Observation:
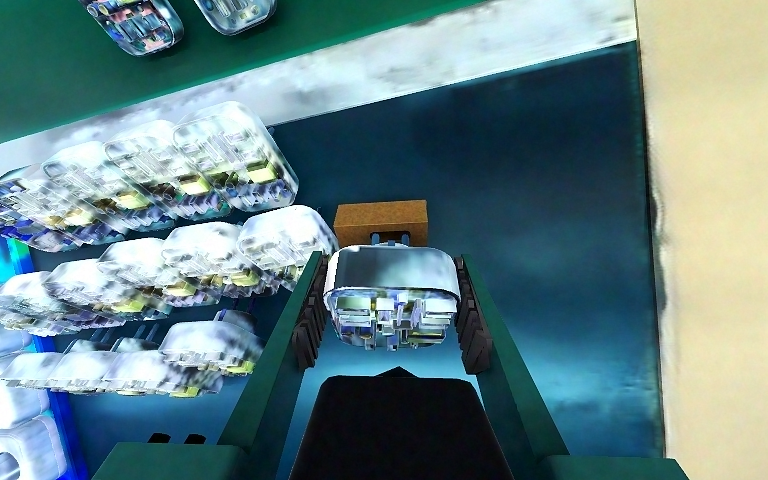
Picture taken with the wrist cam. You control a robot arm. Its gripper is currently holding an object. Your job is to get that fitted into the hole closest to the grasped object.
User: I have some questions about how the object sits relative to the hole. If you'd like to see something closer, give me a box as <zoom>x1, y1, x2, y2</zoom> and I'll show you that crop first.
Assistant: <zoom>320, 200, 480, 360</zoom>
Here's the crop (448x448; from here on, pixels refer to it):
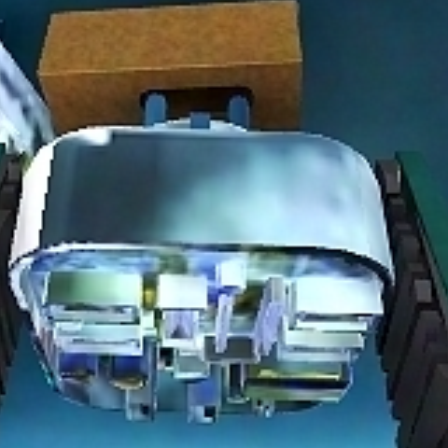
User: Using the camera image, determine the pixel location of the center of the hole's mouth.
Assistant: x=196, y=100
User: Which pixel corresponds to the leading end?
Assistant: x=197, y=97
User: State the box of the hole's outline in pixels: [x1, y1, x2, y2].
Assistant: [138, 85, 255, 115]
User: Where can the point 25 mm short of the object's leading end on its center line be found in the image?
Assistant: x=196, y=189
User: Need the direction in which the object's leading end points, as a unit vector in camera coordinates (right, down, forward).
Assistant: [0.02, -0.79, 0.61]
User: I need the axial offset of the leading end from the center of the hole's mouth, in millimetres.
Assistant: 1
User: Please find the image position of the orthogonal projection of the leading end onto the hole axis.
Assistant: x=196, y=103
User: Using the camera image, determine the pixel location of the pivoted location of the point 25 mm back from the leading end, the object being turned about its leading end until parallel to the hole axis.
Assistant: x=195, y=181
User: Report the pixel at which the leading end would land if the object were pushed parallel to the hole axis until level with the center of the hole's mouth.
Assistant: x=197, y=94
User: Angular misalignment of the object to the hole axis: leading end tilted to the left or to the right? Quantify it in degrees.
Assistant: 1° left
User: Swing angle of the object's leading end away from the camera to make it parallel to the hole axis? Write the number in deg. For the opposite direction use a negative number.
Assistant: 7
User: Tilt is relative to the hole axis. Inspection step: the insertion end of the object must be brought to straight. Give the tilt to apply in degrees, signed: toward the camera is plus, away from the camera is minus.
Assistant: -7°
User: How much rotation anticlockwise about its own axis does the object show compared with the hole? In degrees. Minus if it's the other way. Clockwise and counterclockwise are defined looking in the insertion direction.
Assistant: -7
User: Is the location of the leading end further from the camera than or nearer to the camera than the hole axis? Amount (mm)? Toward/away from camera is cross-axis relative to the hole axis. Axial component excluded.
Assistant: 2 mm nearer
